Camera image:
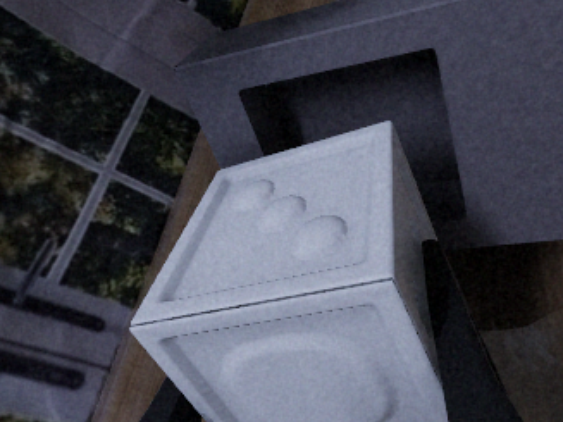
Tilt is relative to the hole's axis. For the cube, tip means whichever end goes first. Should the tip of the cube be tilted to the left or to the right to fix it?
The tip should be tilted to the right.

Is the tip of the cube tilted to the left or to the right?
The tip is tilted to the left.

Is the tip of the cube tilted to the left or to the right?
The tip is tilted to the left.

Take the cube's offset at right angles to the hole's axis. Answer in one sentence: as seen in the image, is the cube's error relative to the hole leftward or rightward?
Its error is leftward.

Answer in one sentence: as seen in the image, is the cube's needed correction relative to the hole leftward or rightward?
Its needed correction is rightward.

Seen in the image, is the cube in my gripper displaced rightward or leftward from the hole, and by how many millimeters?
Leftward, 2 mm

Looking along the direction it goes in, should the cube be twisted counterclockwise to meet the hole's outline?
No.

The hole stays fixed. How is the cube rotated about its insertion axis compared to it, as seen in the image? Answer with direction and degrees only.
counterclockwise 6 degrees

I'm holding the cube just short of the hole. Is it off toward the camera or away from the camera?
It's off away from the camera.

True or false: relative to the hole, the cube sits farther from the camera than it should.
True

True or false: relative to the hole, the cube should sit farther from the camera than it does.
False
